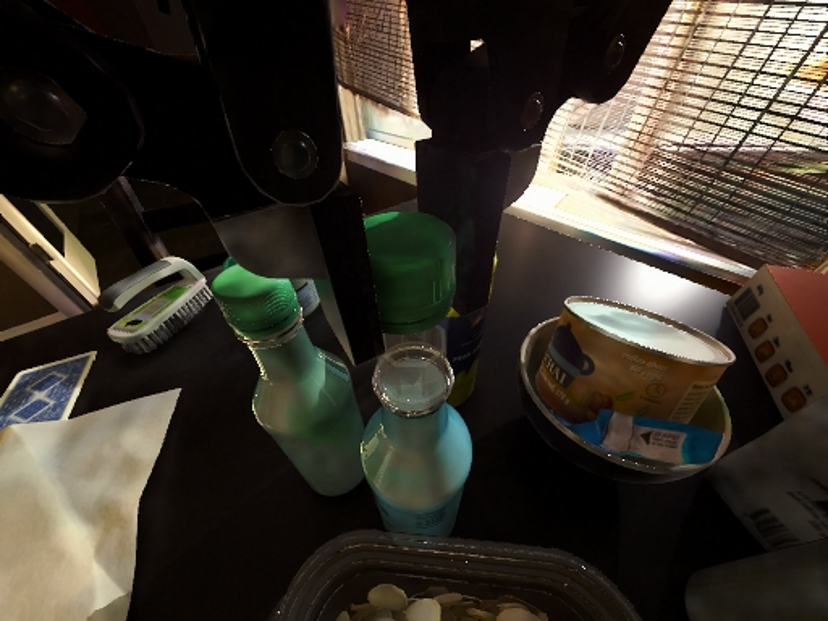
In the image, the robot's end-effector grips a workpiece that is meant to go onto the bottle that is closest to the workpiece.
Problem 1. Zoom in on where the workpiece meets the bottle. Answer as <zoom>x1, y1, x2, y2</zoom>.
<zoom>300, 210, 500, 410</zoom>
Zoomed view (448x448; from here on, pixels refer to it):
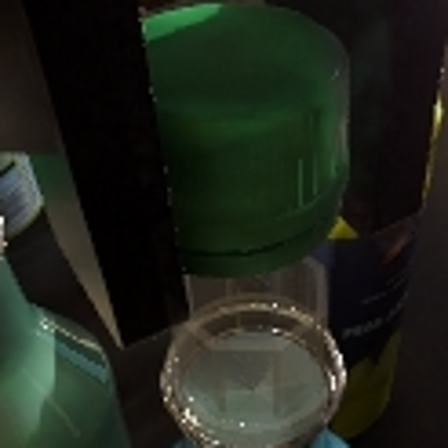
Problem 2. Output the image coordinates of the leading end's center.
[232, 202]
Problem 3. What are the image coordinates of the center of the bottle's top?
[248, 288]
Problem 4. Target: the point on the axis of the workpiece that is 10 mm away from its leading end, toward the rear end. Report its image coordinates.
[226, 129]
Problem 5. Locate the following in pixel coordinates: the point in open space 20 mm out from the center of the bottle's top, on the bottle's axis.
[242, 161]
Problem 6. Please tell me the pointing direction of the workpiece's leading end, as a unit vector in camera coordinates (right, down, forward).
[0.04, 0.74, 0.67]
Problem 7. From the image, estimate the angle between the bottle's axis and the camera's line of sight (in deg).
43
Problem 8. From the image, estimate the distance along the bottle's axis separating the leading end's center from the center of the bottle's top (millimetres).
12.9
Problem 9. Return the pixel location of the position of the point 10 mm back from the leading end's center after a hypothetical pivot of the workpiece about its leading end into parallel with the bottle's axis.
[227, 129]
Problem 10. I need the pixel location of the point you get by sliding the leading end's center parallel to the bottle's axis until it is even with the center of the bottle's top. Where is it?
[237, 278]
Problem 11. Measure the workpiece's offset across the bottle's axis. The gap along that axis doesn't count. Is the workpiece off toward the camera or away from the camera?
away from the camera
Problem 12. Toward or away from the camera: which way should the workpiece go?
Toward the camera
